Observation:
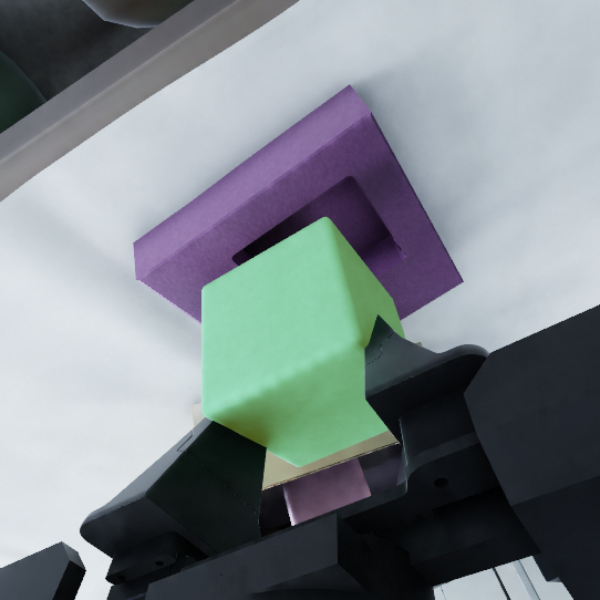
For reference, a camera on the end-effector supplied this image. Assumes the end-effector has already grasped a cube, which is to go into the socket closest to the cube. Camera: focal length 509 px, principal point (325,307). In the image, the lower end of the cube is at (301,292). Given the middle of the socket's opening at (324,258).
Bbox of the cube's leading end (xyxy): [200, 213, 392, 352]
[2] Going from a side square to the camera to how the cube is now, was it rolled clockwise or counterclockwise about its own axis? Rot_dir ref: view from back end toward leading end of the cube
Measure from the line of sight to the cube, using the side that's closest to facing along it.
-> Counterclockwise
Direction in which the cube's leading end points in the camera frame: [-0.16, -0.74, 0.66]
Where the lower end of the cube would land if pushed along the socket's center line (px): (291,265)
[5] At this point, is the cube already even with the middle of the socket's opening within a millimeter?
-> No
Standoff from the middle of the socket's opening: 17 mm
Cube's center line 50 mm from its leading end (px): (319,391)
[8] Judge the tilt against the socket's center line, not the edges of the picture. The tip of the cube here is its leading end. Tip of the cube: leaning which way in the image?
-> Right
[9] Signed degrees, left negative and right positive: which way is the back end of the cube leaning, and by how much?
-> -8°
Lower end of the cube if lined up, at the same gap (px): (336,284)
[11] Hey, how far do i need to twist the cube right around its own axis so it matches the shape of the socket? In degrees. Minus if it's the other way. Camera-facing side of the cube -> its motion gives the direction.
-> 1
